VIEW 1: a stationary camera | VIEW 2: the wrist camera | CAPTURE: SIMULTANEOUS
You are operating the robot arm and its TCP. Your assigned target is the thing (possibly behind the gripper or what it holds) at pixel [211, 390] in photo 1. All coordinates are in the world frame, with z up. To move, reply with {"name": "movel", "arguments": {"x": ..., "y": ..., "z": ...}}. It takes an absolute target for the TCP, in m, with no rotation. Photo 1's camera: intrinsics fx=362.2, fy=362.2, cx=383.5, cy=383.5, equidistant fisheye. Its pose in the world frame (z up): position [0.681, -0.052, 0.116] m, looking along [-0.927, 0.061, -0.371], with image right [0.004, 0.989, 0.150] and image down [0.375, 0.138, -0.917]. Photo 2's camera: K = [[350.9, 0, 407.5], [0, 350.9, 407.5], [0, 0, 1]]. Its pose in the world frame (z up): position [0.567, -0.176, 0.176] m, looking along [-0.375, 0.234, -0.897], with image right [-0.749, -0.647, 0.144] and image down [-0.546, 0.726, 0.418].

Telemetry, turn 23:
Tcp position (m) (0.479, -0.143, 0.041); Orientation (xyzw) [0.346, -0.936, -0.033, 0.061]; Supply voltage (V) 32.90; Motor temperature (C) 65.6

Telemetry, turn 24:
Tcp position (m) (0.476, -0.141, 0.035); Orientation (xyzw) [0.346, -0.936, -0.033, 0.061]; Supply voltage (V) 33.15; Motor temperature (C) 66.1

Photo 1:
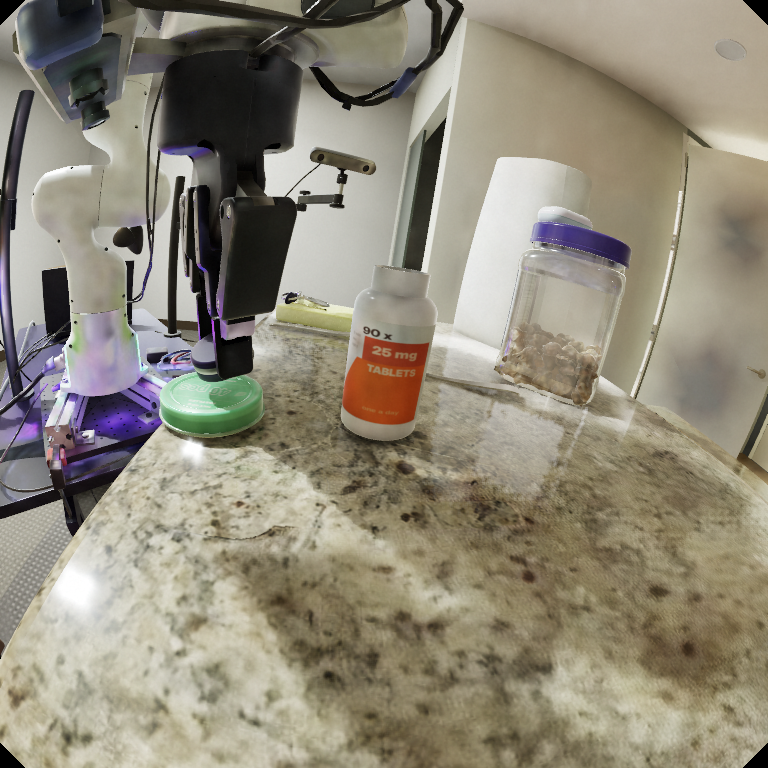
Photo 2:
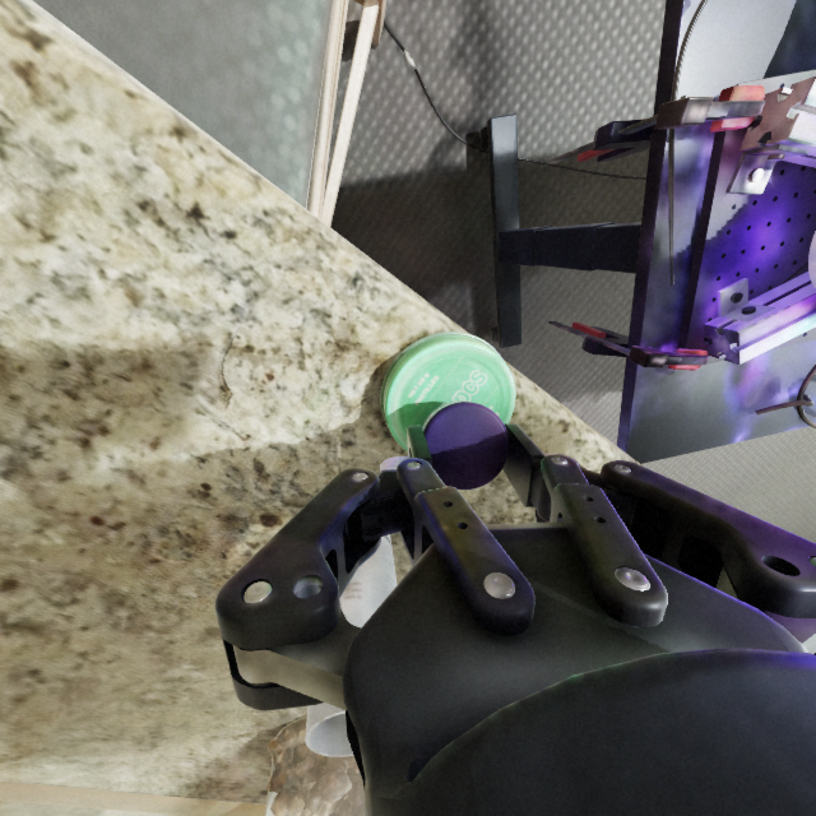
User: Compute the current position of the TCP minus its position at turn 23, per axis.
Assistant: (-0.003, 0.002, -0.006)

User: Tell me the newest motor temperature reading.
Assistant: 66.1 C

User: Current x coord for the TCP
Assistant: 0.476 m
